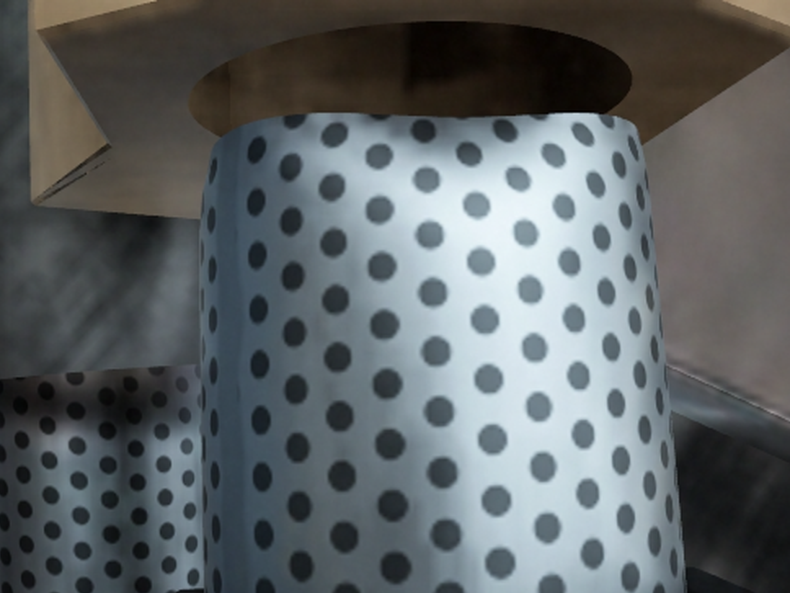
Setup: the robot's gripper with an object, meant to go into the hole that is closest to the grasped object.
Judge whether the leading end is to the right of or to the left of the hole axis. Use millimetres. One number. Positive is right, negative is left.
0.9

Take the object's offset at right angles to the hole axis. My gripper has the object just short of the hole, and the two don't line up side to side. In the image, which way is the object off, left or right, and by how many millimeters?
Right, 0.9 mm

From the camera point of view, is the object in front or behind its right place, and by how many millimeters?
In front, 6.8 mm

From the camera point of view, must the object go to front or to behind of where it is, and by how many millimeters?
To behind, 6.8 mm

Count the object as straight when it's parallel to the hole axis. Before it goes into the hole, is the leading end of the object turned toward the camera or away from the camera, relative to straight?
away

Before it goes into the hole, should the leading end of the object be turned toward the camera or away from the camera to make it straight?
toward

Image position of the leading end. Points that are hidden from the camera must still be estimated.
(419, 163)

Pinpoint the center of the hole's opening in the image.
(408, 107)

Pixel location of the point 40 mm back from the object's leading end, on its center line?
(438, 517)

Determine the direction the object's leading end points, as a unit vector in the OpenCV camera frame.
[-0.05, -0.99, 0.11]

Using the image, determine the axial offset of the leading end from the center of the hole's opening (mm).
8.7 mm

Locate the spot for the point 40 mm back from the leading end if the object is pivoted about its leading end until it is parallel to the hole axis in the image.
(436, 516)

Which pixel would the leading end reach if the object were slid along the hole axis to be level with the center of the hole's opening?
(415, 88)

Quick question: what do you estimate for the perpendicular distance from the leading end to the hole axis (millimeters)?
6.8 mm
